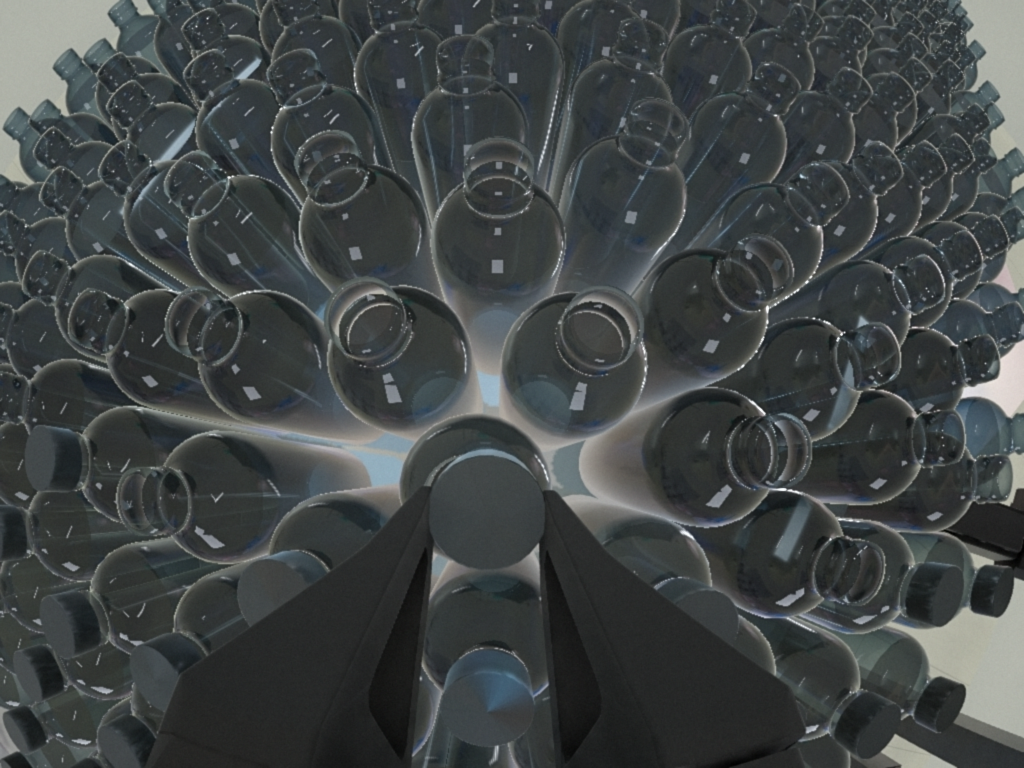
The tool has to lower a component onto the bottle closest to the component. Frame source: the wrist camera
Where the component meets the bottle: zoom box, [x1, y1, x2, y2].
[380, 340, 620, 580]
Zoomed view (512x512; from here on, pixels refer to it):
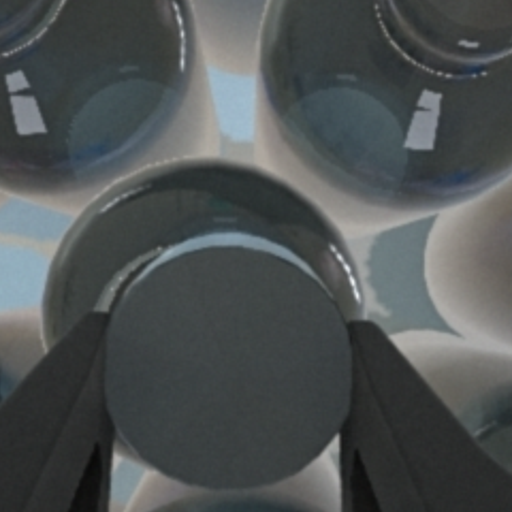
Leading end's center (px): (228, 343)
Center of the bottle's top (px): (181, 339)
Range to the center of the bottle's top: 12.7 cm
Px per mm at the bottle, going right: 7.6
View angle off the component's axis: 11.2 deg
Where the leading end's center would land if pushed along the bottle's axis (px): (229, 340)
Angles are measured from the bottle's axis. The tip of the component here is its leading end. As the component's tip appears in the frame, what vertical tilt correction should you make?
Tip tilted down
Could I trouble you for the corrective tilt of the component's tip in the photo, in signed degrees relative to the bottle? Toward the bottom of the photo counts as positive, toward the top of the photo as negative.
+7.0°
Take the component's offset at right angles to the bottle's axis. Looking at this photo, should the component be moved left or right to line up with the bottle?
It should be moved left.
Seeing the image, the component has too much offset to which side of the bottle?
The right
